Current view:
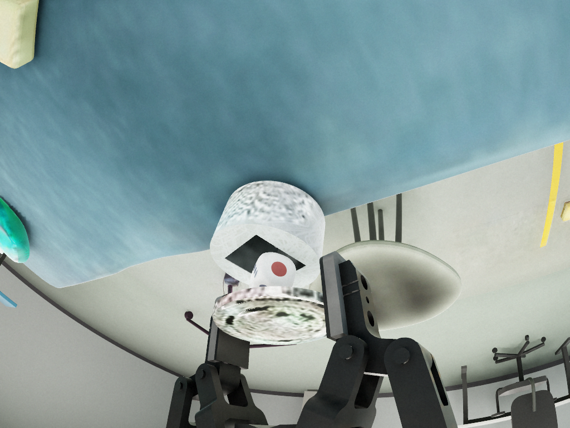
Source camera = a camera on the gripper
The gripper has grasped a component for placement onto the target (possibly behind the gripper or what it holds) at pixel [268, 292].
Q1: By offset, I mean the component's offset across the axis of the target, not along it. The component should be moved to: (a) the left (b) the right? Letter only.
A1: a

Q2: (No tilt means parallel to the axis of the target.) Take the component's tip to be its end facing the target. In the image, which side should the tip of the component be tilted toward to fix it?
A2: Right

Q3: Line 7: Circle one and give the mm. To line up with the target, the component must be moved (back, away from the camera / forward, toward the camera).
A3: Forward, toward the camera, 5.2 mm

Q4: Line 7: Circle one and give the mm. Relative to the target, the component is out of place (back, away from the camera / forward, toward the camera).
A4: Back, away from the camera, 5.2 mm
